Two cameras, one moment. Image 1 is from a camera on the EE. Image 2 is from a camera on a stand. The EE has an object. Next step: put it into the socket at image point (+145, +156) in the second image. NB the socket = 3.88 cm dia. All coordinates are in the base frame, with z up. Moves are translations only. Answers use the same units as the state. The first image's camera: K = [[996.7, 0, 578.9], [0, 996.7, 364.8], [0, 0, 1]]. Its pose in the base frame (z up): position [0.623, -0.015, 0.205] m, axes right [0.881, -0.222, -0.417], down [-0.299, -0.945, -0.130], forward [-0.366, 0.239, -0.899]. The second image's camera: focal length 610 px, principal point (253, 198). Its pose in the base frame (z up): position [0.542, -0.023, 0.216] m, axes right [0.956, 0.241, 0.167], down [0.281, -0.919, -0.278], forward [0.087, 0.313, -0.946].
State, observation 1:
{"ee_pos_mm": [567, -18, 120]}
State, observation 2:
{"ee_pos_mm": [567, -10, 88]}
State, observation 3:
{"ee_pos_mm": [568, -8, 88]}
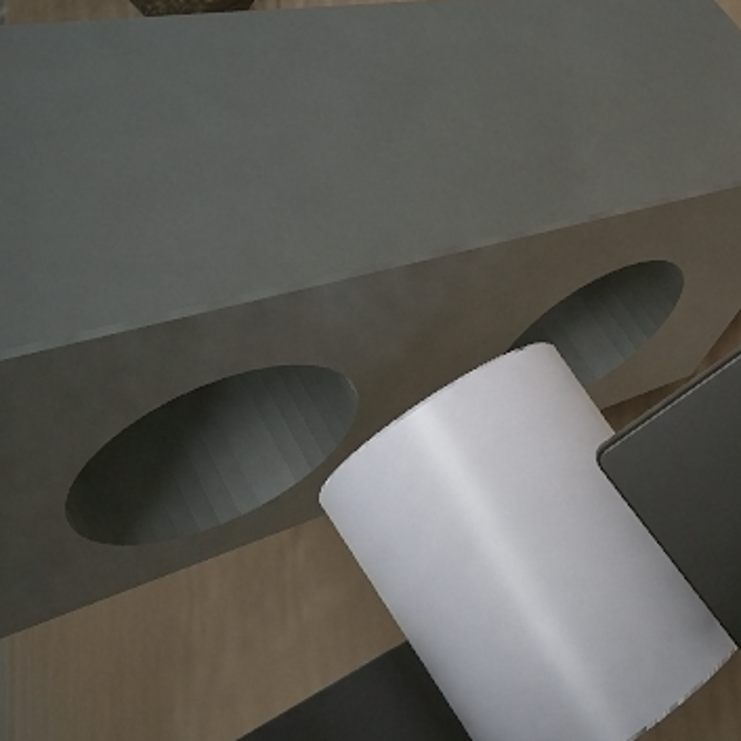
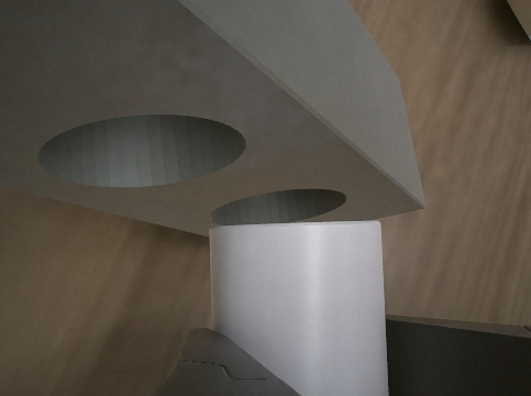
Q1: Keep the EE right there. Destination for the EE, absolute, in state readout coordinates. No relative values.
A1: [568, -8, 88]

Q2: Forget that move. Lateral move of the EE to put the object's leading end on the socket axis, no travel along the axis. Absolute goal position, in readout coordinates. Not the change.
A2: [542, -18, 91]
